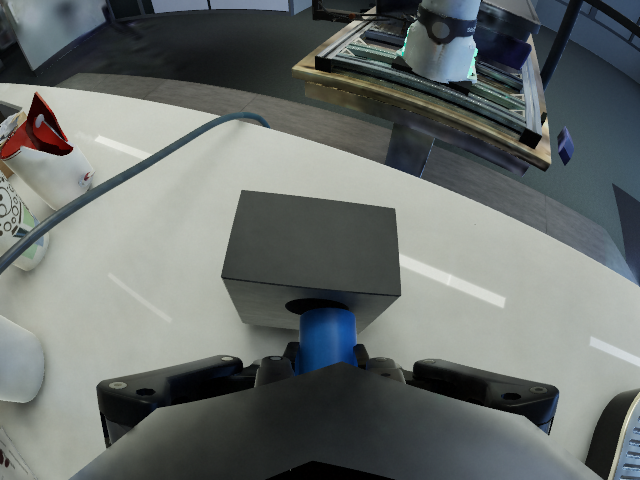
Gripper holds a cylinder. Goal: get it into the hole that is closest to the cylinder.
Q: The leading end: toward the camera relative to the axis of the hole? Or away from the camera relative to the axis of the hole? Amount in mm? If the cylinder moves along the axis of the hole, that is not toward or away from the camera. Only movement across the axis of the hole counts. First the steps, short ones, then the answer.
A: Leading end at (327, 317), hole at (316, 308)
Gap along the axis ≈ 4.5 mm
Pushed straight in, it lands at (327, 310)
Its miss has a component of 0.8 px away from the camera
Scale that way ≈ 0.52 px/mm
Offset = 0.8 / 0.52 = 1.5 mm
Final answer: away, 1.5 mm
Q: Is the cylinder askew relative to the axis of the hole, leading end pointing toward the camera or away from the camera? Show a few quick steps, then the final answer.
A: If it were straight, the cylinder would be seen about 74° from end-on
It's seen about 69° from end-on
Its back end leans 74 - 69 = 5° toward the camera, so its leading end points away from the camera
Final answer: away
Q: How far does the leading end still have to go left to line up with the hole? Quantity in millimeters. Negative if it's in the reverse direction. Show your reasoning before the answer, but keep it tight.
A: Leading end at (327, 317), hole at (316, 308)
Gap along the axis ≈ 4.5 mm
Pushed straight in, it lands at (327, 310)
Its miss has a component of 11.2 px right
Scale that way ≈ 1.77 px/mm
Offset = 11.2 / 1.77 = 6.3 mm
Final answer: +6.3
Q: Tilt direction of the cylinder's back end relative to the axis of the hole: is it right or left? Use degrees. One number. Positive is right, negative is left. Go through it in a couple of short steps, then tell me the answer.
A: Leading end at (327, 317)
20 mm back along its center line: (327, 352)
If it were straight, that would be at (325, 352)
The difference has a component of 2.2 px right
At about 1.86 px/mm, that's 2.2 / 1.86 = 1.2 mm
Its back end leans asin(1.2 / 20) = 3° that way, so its leading end points left
Final answer: +3
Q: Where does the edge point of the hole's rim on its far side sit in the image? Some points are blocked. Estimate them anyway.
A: (316, 317)
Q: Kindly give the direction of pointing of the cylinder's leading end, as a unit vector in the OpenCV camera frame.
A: [0.00, -0.81, 0.59]
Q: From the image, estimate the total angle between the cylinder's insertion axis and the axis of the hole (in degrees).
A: 7°
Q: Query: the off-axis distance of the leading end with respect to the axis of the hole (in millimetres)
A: 6.5 mm
